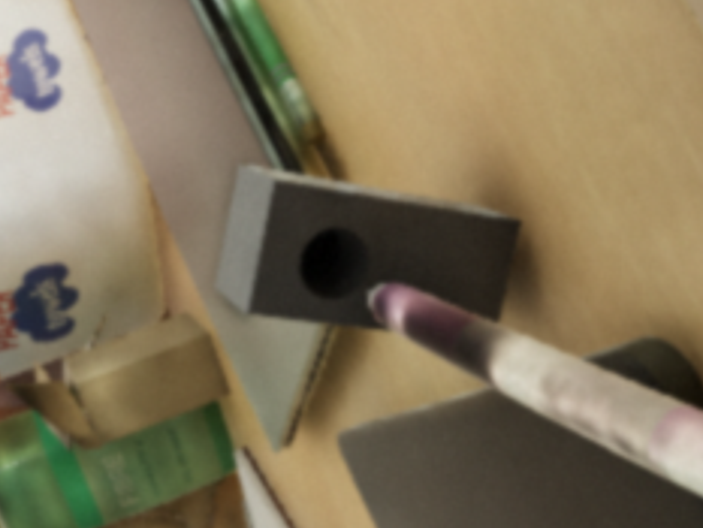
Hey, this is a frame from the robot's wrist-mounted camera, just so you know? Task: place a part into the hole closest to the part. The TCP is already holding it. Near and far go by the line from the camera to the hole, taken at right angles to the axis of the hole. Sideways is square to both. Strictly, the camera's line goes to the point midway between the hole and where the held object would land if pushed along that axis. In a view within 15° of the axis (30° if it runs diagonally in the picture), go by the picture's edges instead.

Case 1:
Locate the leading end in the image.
[368, 292]
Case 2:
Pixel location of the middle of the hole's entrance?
[334, 264]
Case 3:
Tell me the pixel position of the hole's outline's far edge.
[363, 280]
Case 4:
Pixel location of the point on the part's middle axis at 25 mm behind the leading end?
[423, 319]
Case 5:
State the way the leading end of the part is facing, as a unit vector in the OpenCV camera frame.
[-0.43, -0.03, 0.90]
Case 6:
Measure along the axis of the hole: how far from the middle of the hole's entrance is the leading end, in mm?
0.2 mm
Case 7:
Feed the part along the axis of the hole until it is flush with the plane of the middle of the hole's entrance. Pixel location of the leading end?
[368, 291]
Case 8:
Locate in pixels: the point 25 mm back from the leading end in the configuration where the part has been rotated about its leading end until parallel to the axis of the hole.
[419, 321]
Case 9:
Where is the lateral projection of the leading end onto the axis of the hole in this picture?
[335, 264]
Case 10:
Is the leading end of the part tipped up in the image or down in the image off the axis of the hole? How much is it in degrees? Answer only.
1° down
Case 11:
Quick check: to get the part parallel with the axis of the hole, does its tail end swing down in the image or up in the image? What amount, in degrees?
1° down
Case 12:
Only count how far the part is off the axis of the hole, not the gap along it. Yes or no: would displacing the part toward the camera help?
Yes
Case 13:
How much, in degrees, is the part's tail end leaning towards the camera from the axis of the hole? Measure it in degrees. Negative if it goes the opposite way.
-1
